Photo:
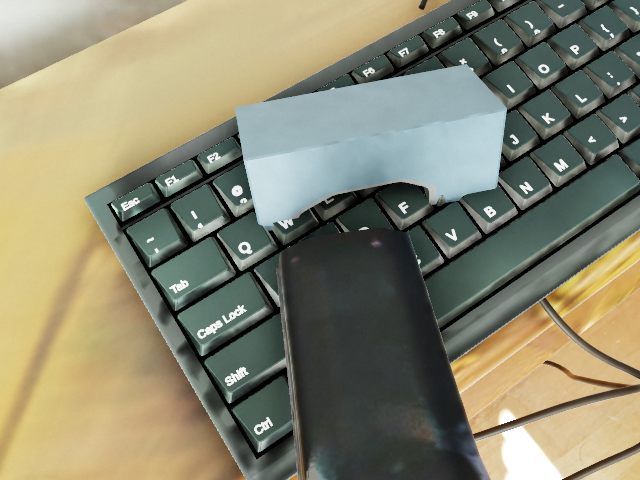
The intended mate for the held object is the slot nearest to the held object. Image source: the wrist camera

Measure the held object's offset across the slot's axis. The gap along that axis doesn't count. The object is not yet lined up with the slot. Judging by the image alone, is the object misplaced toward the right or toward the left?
Toward the left
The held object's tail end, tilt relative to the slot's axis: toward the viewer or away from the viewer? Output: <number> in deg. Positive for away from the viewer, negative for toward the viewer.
3.5
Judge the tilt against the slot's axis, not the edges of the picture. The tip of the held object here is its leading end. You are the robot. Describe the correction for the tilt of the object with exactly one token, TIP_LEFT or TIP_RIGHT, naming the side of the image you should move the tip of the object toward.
TIP_LEFT
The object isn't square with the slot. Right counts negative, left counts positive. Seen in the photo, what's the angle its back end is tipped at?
6.1°
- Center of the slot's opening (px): [361, 208]
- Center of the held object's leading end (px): [340, 241]
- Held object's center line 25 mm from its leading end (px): [350, 293]
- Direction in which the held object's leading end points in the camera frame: [-0.11, -0.71, 0.69]
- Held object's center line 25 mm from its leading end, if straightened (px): [356, 288]
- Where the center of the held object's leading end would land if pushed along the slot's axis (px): [331, 215]
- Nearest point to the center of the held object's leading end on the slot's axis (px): [371, 234]
